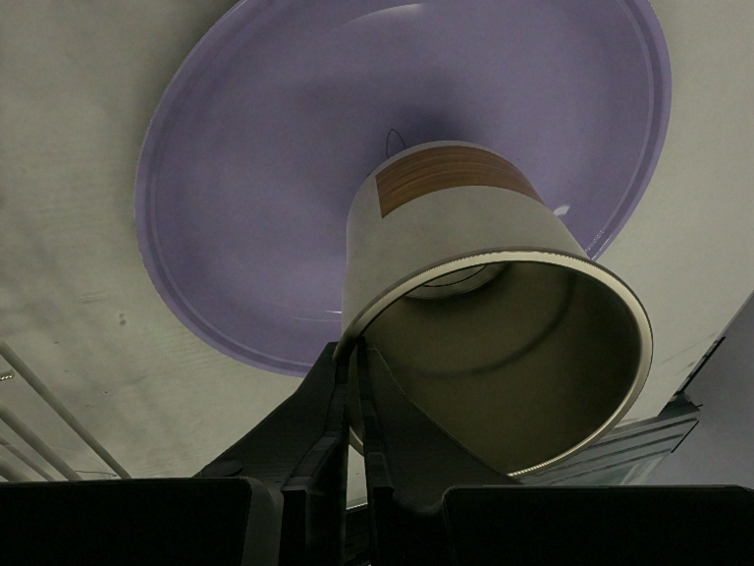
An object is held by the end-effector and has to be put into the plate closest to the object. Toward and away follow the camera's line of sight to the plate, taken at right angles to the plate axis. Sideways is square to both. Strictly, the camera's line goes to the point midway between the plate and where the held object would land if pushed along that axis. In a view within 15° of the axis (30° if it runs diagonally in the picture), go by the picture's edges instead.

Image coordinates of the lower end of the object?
(439, 227)
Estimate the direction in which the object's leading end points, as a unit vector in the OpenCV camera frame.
[-0.07, -0.57, 0.82]
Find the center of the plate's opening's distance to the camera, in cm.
20.9 cm
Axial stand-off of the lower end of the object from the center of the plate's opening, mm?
9 mm
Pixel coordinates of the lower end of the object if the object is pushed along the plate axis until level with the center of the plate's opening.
(430, 211)
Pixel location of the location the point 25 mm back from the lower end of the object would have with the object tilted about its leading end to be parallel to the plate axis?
(465, 276)
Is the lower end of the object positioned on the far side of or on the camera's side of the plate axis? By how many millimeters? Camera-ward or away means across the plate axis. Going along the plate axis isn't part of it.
2 mm to the camera's side
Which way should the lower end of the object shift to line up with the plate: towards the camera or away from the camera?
away
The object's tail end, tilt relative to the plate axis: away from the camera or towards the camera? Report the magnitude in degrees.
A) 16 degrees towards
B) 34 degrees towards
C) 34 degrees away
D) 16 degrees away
A
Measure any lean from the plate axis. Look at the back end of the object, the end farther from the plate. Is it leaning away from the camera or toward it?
Toward it
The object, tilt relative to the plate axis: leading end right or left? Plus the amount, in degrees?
6 degrees right
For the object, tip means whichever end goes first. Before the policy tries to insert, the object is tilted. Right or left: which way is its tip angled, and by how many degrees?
Right, 6 degrees
